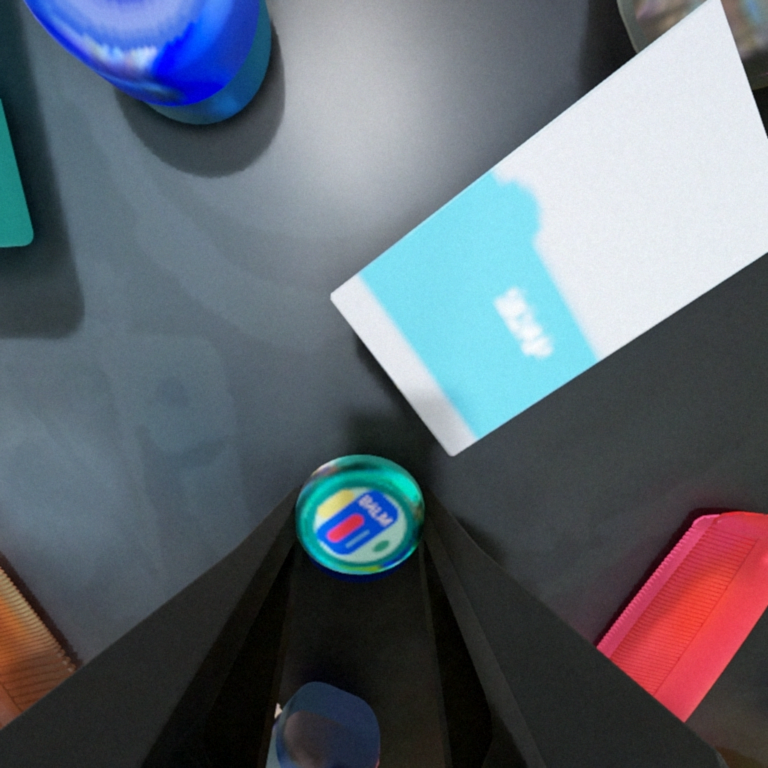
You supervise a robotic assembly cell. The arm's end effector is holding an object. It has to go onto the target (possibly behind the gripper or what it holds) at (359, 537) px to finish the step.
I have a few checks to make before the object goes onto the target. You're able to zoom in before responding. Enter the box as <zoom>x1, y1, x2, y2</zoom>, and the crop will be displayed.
<zoom>180, 320, 510, 650</zoom>
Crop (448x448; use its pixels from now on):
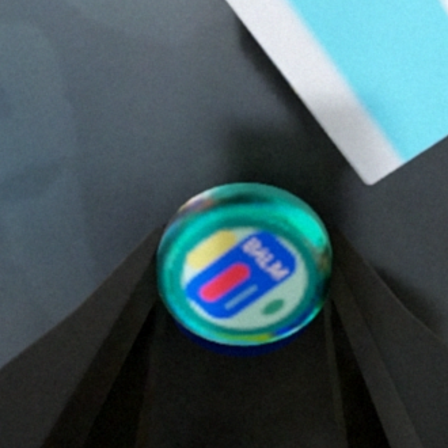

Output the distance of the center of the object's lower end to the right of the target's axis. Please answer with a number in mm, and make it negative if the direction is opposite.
0.1

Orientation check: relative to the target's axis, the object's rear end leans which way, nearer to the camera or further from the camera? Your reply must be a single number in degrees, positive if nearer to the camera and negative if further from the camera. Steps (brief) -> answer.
If it were straight, the object would be seen about 36° from end-on
It's seen about 39° from end-on
Its rear end leans 39 - 36 = 3° further from the camera, so its leading end points nearer to the camera
Answer: -3

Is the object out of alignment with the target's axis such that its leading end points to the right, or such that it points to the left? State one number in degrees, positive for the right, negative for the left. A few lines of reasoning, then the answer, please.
Leading end at (245, 258)
10 mm back along its center line: (244, 292)
If it were straight, that would be at (244, 290)
The difference has a component of 0.7 px to the right
At about 5.19 px/mm, that's 0.7 / 5.19 = 0.1 mm
Its rear end leans asin(0.1 / 10) = 1° that way, so its leading end points to the left
Answer: -1

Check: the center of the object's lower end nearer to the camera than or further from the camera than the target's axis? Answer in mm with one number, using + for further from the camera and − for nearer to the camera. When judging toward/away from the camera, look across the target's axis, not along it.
-12.6

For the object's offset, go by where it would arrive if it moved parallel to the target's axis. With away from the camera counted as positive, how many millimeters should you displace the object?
12.6 mm

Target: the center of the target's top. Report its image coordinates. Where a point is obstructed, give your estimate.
(243, 295)

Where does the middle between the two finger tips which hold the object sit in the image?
(246, 248)

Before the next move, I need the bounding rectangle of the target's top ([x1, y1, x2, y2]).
[166, 229, 319, 356]

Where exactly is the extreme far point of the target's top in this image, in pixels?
(240, 357)

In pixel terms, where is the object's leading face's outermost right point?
(330, 260)

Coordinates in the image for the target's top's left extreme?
(165, 293)

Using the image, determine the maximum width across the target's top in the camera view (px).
153

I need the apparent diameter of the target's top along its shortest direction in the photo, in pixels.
127

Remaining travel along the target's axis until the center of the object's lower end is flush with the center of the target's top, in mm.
3.6 mm

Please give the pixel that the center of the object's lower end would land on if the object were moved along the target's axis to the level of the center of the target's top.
(246, 247)
